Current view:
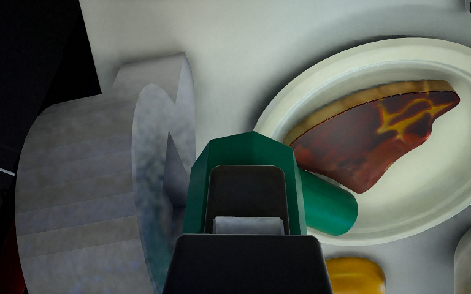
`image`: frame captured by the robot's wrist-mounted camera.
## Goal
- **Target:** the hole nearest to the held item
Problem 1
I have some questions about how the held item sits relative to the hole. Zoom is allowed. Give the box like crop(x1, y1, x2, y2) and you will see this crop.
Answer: crop(120, 14, 400, 294)
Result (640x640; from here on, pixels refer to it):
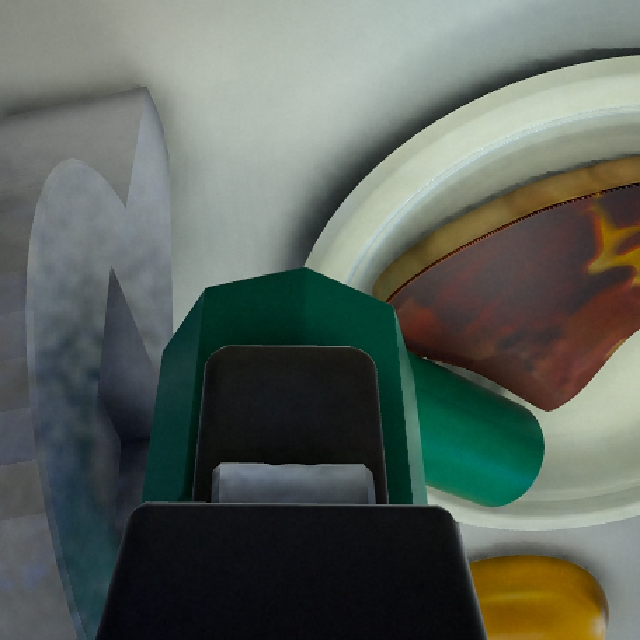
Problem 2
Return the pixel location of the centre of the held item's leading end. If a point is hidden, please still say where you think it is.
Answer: (166, 478)
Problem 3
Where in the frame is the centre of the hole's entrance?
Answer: (142, 451)
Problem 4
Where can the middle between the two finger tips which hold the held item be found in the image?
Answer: (286, 464)
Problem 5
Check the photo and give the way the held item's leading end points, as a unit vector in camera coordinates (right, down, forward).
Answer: [-0.96, 0.20, 0.21]
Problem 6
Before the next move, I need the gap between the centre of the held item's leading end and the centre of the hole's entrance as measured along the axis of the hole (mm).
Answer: 3 mm
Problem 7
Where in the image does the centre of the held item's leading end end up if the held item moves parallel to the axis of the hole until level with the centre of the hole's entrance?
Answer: (146, 481)
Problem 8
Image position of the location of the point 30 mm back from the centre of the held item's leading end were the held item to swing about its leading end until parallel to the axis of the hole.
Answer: (363, 443)
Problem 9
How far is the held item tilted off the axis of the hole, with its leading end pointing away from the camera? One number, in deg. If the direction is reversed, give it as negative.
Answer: 6
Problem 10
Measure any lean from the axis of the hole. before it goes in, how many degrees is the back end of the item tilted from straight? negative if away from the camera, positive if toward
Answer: +6°
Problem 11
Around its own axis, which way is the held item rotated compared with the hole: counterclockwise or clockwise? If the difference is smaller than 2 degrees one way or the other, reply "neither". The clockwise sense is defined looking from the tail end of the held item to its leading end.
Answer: neither
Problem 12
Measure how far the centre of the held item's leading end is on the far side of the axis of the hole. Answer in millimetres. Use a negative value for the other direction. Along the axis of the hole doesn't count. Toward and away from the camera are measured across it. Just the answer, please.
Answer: 0
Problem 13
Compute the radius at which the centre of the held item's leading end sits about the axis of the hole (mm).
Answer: 5 mm
